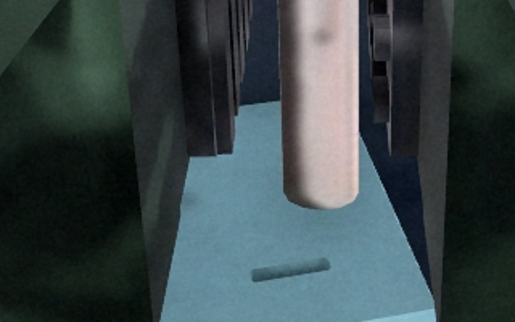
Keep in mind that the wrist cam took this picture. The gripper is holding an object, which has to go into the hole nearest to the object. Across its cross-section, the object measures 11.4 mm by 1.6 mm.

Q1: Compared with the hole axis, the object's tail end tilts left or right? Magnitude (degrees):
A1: 0 degrees
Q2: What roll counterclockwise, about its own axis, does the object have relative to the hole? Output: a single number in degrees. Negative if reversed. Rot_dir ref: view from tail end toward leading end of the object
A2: -14
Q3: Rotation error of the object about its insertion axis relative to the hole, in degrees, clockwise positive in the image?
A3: +14
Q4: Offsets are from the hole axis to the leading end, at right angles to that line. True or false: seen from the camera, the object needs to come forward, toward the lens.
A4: False
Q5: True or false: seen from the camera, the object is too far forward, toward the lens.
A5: True
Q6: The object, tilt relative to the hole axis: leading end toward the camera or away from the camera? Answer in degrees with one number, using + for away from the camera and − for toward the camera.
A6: -1
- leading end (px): (321, 207)
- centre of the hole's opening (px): (290, 269)
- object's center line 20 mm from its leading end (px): (319, 90)
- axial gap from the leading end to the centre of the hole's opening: 1.29 cm
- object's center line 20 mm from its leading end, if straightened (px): (319, 92)
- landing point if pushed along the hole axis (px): (321, 277)
